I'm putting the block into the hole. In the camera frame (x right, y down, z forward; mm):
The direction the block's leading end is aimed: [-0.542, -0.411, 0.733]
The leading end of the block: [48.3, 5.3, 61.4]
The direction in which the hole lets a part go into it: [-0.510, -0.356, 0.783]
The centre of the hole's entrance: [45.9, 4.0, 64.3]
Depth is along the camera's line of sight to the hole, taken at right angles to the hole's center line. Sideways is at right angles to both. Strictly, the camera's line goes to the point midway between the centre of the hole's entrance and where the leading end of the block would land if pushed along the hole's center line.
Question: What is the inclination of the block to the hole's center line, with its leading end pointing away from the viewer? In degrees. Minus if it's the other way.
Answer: -4
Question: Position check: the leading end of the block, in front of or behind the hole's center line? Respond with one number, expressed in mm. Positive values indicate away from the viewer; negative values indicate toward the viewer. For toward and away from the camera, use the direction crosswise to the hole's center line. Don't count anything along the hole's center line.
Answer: 0
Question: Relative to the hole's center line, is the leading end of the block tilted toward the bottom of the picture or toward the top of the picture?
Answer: Up
